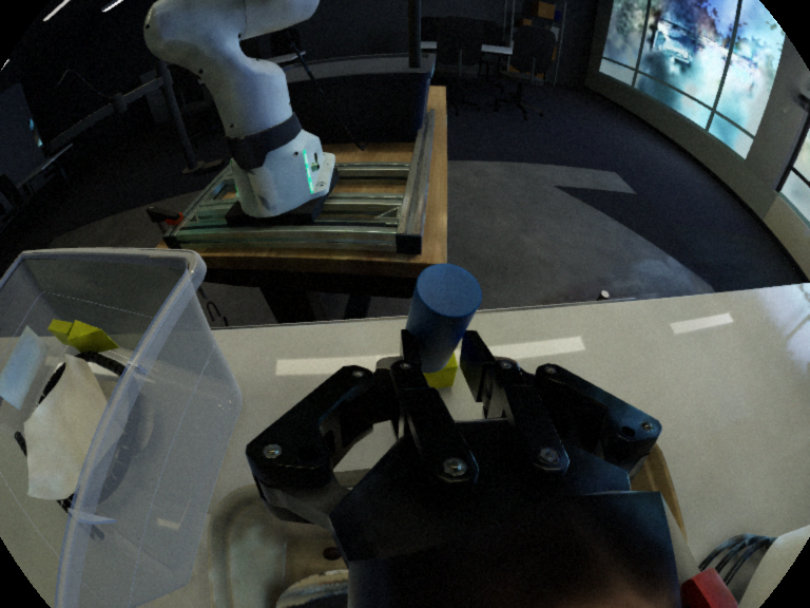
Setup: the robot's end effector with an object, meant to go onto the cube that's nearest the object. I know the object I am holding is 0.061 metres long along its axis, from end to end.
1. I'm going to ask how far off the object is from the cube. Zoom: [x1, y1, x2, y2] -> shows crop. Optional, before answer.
[310, 260, 490, 440]
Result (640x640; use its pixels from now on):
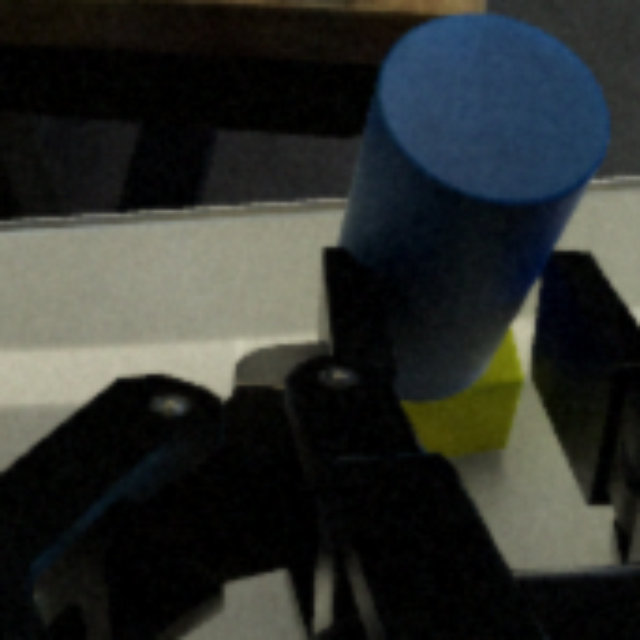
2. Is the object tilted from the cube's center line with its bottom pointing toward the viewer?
No
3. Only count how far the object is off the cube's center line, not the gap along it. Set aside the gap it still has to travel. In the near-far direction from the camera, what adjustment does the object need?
Move it farther from the camera.
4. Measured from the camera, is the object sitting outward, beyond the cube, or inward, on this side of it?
Inward
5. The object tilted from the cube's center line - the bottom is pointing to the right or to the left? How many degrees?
9.1° left
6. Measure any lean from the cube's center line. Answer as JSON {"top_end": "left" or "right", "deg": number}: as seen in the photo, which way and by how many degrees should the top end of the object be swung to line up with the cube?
{"top_end": "left", "deg": 9.1}
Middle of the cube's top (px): (429, 321)
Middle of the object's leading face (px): (411, 321)
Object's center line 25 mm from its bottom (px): (442, 247)
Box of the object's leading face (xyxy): [321, 244, 497, 404]
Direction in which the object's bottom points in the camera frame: [-0.13, 0.56, 0.82]
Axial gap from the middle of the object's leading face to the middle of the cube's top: 4.0 mm
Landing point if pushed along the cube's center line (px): (410, 333)
